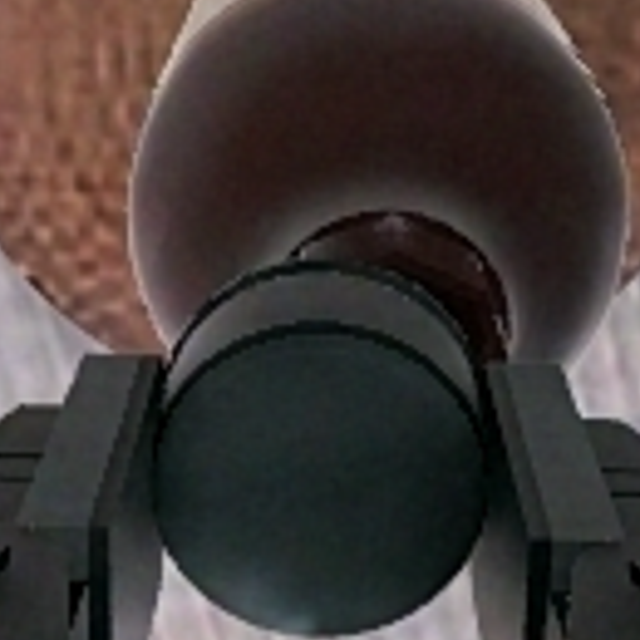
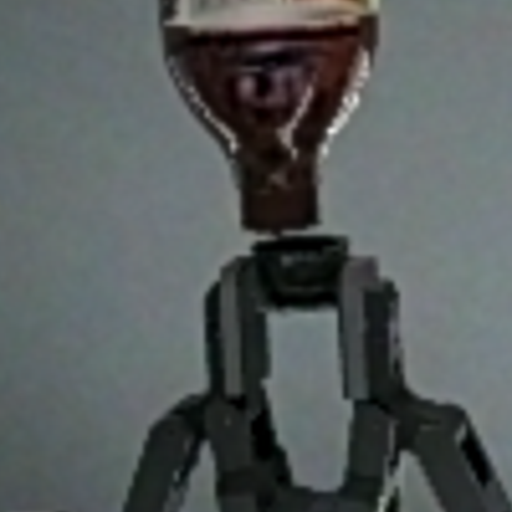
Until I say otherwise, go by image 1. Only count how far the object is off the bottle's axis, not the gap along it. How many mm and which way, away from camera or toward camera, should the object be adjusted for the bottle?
1.8 mm toward the camera.

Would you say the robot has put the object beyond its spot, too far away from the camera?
Yes

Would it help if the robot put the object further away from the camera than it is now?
No

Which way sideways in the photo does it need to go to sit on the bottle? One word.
right

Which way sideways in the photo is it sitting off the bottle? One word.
left

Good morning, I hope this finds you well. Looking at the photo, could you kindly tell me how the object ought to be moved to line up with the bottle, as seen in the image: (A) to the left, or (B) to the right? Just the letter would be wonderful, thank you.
B
